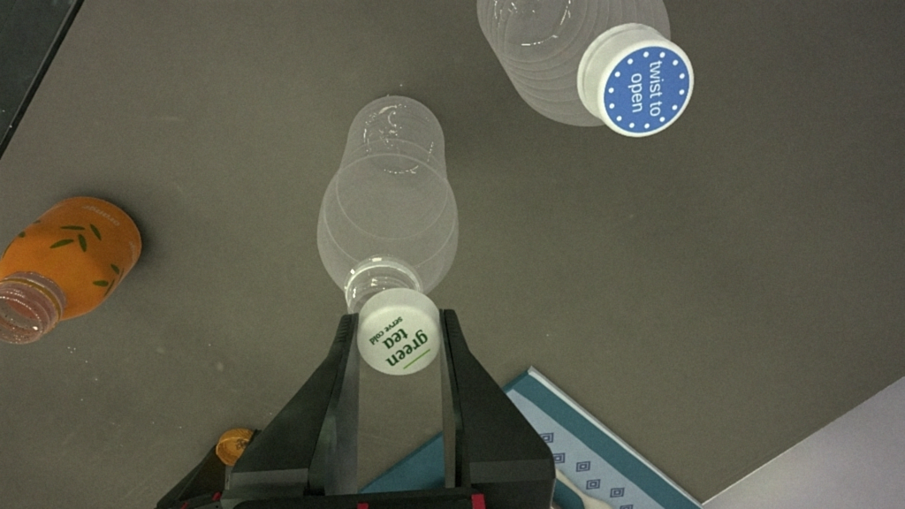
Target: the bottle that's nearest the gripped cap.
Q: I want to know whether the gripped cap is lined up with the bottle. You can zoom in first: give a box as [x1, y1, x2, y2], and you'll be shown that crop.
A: [280, 200, 470, 390]
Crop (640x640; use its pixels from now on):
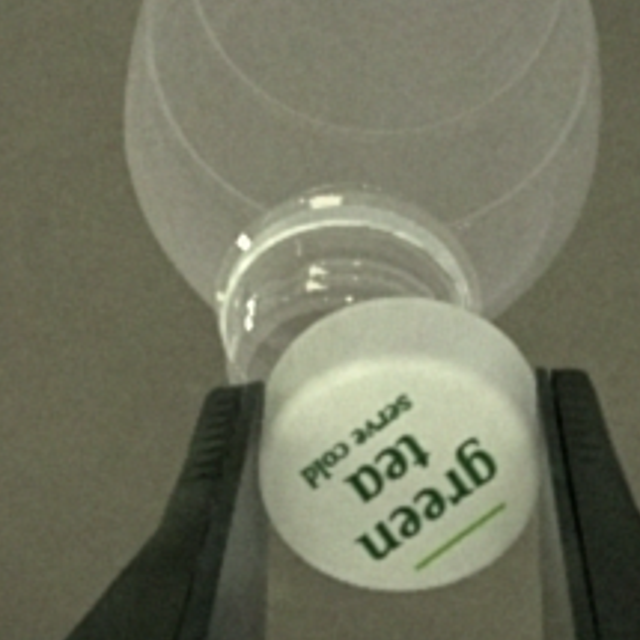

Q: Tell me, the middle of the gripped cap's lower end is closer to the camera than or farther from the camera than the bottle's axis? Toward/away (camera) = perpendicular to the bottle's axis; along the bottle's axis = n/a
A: Closer

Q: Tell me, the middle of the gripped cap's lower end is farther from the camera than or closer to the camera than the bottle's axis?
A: Closer

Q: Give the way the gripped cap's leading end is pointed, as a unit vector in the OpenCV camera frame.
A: [-0.07, -0.43, 0.90]

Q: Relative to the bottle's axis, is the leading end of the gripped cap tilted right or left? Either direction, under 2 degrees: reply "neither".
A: neither

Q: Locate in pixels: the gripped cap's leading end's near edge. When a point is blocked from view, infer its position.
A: (411, 296)

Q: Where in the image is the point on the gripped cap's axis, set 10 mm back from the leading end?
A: (401, 468)

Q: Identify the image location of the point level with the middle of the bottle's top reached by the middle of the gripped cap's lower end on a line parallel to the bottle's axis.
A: (404, 369)

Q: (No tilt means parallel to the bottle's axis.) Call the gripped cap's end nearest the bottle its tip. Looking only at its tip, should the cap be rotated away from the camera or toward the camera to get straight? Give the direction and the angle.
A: Toward the camera, 5°

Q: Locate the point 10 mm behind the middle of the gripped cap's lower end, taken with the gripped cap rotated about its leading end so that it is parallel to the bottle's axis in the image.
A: (400, 474)

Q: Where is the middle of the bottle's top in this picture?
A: (341, 387)

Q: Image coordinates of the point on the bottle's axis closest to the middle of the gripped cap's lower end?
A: (337, 435)

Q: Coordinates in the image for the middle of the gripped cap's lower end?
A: (402, 416)

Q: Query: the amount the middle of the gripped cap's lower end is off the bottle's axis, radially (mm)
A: 7.7 mm
